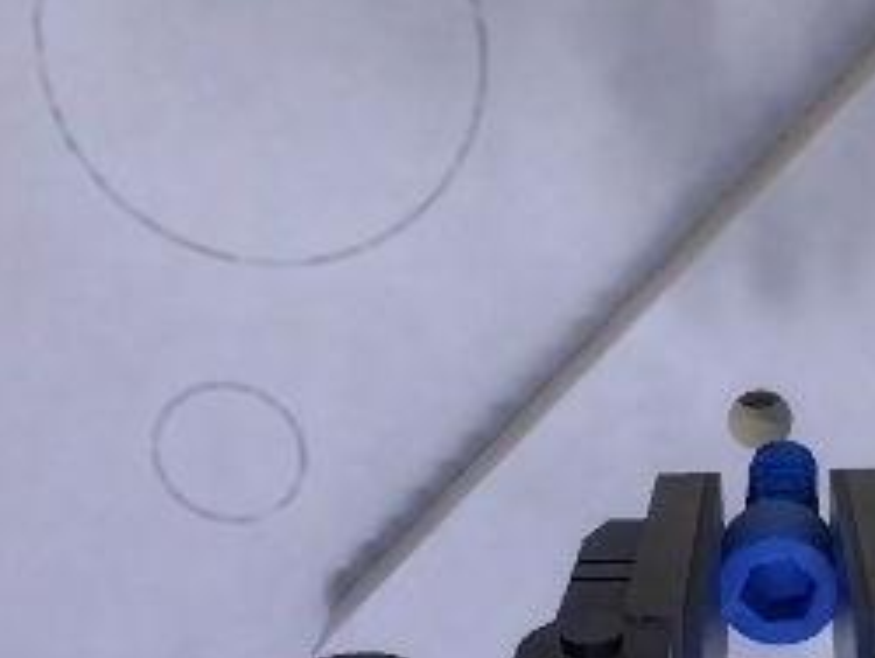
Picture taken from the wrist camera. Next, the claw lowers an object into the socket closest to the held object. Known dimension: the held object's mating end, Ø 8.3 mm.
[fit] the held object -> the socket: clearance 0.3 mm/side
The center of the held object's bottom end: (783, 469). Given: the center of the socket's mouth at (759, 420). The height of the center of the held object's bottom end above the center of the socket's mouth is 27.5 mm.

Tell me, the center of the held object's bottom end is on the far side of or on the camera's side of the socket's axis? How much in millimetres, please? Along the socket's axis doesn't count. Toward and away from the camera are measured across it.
Camera's side, 6 mm
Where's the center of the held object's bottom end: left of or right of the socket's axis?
Right
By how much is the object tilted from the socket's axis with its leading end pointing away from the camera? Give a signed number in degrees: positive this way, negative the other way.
+0.5
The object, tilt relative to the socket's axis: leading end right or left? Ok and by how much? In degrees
Right, 3.7°
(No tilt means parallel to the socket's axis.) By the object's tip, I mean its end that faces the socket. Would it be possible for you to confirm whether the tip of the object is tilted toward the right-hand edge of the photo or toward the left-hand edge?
It is tilted toward the right-hand edge.
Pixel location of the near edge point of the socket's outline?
(757, 390)
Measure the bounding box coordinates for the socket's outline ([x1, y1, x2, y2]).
[728, 390, 792, 450]
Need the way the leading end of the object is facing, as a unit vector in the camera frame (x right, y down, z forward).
[0.07, -0.28, 0.96]
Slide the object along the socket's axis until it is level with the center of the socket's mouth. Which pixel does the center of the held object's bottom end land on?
(775, 380)
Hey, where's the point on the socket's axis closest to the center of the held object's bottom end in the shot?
(765, 514)
